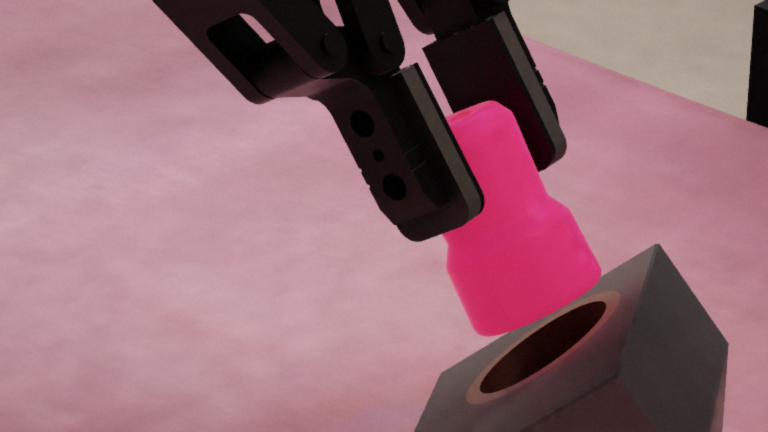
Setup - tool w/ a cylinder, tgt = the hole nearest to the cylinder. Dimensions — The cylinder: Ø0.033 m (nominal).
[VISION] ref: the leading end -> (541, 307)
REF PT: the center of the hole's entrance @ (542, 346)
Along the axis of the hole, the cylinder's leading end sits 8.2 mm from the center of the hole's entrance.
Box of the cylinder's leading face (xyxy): [479, 274, 603, 340]
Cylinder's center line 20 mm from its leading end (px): (503, 231)
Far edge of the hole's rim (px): (533, 333)
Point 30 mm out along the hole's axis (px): (470, 244)
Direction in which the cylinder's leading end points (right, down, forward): [0.45, 0.89, 0.11]
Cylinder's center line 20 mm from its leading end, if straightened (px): (492, 238)
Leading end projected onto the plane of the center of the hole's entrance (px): (561, 335)
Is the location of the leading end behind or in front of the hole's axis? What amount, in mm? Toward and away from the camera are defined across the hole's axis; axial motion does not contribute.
1.0 mm in front
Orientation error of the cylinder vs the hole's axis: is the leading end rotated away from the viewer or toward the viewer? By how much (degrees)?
3 deg toward
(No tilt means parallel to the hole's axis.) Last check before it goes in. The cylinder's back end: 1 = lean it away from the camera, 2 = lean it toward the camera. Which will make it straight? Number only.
2
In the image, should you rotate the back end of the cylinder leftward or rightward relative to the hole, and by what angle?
Leftward, 9°
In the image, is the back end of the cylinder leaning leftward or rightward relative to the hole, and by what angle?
Rightward, 9°
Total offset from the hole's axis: 5.2 mm
